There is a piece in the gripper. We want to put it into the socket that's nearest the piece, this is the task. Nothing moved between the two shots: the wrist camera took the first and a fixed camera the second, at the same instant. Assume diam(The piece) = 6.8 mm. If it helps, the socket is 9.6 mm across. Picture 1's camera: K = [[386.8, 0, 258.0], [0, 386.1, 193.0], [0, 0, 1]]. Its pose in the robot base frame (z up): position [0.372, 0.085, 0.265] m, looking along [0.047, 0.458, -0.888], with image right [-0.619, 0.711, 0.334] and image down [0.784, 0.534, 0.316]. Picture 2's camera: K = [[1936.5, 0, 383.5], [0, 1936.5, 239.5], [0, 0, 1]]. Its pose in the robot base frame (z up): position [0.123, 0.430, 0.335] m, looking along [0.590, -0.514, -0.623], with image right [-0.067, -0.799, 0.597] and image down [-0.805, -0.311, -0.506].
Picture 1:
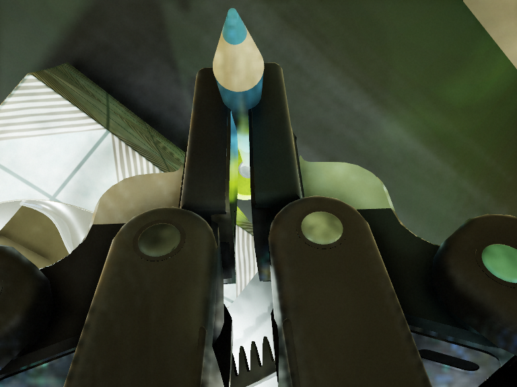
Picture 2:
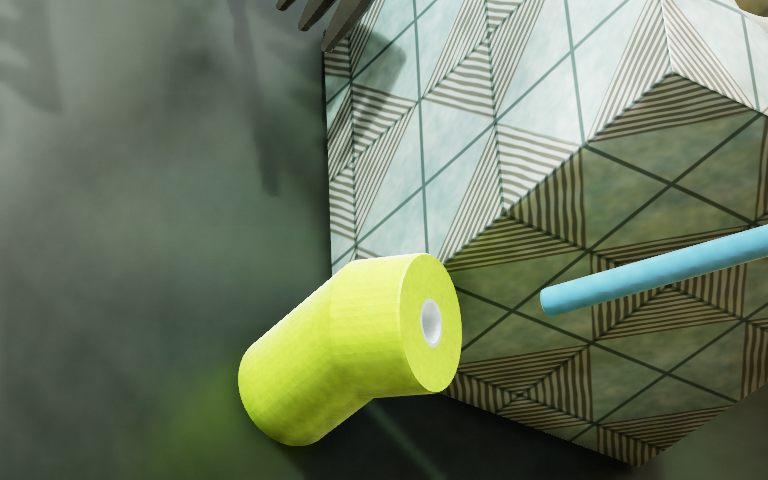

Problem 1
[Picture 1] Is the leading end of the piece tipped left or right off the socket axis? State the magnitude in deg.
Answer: Right, 7°
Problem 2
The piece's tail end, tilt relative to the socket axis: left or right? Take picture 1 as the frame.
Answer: Left
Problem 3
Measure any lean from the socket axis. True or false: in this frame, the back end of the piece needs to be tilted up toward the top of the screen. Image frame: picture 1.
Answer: True
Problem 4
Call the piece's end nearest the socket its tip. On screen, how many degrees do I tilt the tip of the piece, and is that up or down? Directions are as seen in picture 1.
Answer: 9°, down
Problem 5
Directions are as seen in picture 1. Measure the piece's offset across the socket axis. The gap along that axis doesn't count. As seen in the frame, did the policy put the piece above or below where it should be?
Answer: Below
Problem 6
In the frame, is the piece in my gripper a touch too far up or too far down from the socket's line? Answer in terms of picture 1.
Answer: down
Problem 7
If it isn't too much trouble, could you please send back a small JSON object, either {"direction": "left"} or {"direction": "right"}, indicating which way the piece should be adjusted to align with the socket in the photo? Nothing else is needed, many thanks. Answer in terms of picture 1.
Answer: {"direction": "right"}
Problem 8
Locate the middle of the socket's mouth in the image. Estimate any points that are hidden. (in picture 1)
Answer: x=247, y=169
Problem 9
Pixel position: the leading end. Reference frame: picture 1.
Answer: x=249, y=160
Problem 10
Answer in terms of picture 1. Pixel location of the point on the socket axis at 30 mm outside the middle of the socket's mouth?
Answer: x=253, y=156
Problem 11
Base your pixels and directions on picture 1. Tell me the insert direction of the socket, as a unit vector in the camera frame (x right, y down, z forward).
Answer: [-0.13, 0.15, 0.98]
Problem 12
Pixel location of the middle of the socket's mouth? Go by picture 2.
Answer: x=431, y=322
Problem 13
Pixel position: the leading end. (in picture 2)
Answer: x=543, y=303
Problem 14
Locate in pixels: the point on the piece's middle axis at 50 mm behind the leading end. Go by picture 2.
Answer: x=753, y=244
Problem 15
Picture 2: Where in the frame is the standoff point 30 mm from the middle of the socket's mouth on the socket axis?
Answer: x=548, y=312
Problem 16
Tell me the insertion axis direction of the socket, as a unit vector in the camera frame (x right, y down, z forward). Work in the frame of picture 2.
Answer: [-0.88, 0.10, 0.46]
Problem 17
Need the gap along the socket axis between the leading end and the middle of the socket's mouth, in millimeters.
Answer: 28.1 mm
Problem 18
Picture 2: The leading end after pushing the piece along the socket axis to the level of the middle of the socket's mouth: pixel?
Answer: x=434, y=314
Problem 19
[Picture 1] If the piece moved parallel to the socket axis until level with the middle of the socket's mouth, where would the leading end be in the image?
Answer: x=244, y=171
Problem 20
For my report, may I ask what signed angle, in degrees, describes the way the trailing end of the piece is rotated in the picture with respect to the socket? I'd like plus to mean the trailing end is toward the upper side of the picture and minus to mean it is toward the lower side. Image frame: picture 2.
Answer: +10°
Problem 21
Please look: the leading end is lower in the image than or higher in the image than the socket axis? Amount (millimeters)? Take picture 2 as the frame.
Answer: Higher, 2.0 mm
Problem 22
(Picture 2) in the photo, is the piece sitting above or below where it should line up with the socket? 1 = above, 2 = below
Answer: 1
